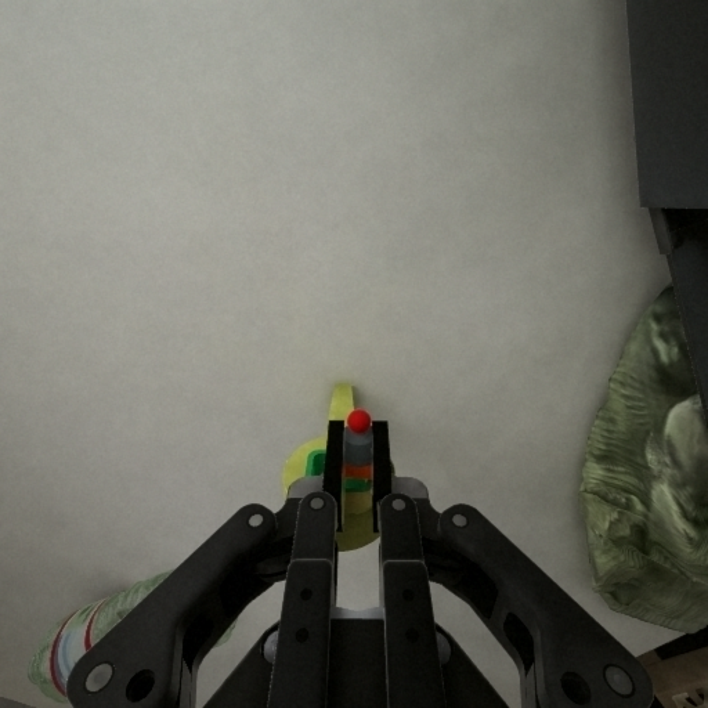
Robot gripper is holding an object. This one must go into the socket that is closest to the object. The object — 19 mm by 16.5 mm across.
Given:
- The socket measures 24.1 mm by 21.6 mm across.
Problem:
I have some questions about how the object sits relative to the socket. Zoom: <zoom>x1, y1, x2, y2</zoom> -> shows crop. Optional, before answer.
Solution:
<zoom>260, 350, 420, 510</zoom>
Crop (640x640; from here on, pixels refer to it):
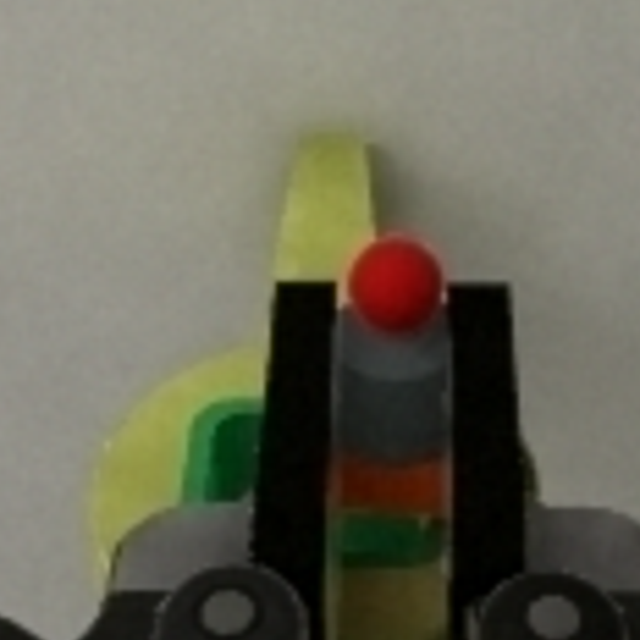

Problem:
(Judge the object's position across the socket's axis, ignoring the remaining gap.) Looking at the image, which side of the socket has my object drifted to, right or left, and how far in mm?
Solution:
Right, 8.9 mm

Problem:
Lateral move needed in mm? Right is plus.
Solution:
-8.9 mm

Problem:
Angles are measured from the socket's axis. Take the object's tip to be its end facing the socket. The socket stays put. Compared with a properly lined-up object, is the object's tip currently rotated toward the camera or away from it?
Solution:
The tip is rotated 4° away from the camera.

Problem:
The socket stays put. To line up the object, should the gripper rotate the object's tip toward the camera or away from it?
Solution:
Rotate the tip 4° toward the camera.

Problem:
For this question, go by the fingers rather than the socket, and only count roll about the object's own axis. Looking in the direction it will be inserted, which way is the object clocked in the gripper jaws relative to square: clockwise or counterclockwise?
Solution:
Clockwise

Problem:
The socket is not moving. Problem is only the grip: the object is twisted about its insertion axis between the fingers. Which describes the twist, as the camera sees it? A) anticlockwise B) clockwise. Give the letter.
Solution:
B

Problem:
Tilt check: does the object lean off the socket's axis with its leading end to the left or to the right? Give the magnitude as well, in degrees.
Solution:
Right, 1°

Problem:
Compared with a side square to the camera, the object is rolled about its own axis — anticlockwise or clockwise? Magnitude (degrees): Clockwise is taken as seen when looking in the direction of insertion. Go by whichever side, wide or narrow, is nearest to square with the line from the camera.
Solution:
Clockwise, 6°

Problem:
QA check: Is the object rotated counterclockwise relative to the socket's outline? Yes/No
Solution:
No

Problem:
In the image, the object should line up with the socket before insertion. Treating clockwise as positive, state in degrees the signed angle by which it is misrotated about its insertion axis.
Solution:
+7°
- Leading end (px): (397, 467)
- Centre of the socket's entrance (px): (316, 478)
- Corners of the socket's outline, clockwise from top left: (215, 411), (422, 412), (428, 552), (196, 552)
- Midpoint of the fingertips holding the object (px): (392, 361)
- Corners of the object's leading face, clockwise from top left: (325, 410), (484, 422), (475, 529), (304, 515)
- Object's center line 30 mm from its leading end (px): (395, 253)
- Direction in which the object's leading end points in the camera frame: [0.01, 0.86, 0.52]
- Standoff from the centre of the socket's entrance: 2.2 mm
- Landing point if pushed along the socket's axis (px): (397, 482)
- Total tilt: 4°
